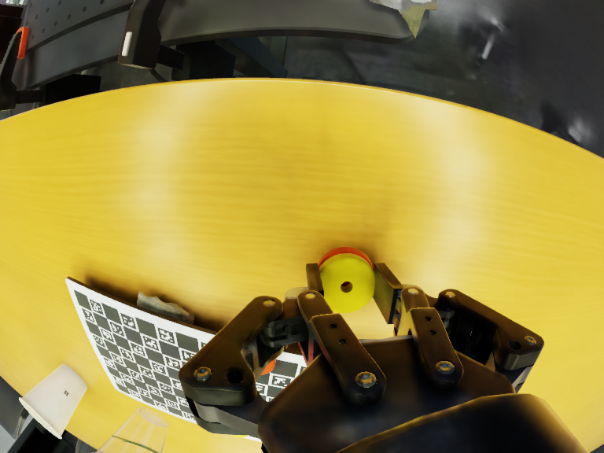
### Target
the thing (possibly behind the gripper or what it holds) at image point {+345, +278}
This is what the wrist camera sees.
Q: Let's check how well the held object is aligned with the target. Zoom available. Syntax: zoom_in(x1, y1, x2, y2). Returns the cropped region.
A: zoom_in(300, 210, 420, 330)
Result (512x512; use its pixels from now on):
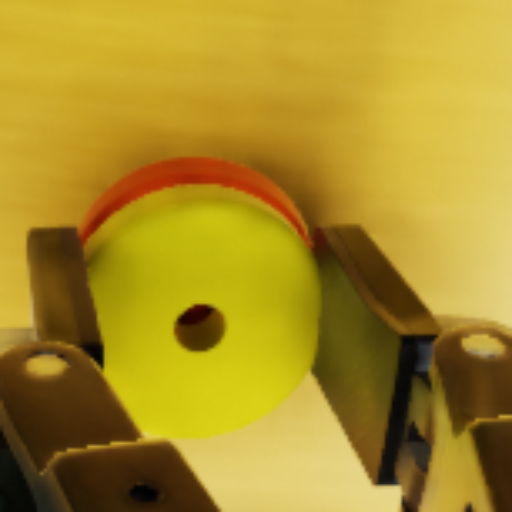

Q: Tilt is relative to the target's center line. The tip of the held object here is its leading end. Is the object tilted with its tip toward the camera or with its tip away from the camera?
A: It's tilted 7° with its tip away from the camera.

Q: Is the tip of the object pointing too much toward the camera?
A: No

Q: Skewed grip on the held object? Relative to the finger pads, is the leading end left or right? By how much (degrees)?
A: Right, 1°

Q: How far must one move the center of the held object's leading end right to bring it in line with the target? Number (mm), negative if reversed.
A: 0.6

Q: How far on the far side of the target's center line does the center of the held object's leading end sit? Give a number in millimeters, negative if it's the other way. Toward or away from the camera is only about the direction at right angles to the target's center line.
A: -0.2

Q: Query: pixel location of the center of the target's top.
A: (193, 291)

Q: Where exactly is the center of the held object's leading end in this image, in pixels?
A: (189, 302)

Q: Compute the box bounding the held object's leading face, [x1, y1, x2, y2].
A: [62, 182, 313, 413]

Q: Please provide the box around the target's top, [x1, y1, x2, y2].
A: [68, 180, 315, 393]

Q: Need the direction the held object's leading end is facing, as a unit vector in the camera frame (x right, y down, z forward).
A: [-0.02, -0.22, 0.98]

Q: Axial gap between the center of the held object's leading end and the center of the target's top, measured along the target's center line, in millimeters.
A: 3.3 mm

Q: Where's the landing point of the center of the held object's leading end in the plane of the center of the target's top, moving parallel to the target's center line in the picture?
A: (189, 291)
